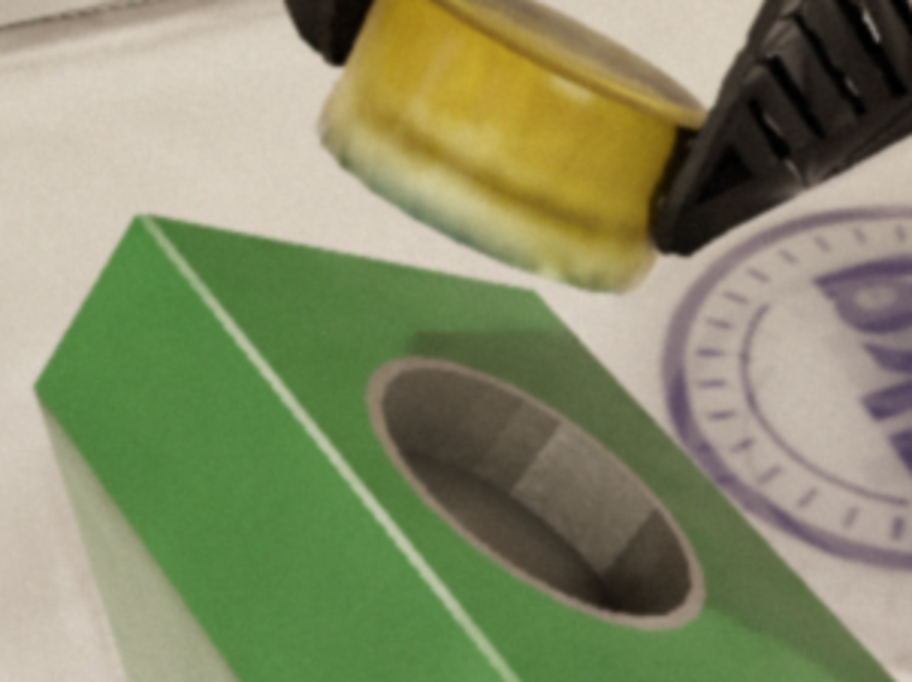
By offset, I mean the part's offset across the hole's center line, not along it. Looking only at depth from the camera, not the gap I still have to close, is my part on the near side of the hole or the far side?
It's on the far side.
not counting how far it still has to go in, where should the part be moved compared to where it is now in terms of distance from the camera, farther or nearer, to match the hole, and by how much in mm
nearer, 6 mm
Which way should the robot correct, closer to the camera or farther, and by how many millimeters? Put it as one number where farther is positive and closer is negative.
-6 mm
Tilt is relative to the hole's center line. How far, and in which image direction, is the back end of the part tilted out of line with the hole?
8.5° to the left
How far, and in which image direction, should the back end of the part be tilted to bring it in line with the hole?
8.5° to the right
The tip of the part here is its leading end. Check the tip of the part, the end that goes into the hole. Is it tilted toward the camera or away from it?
Toward the camera
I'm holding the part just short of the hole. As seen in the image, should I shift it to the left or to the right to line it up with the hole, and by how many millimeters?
To the right, 16 mm
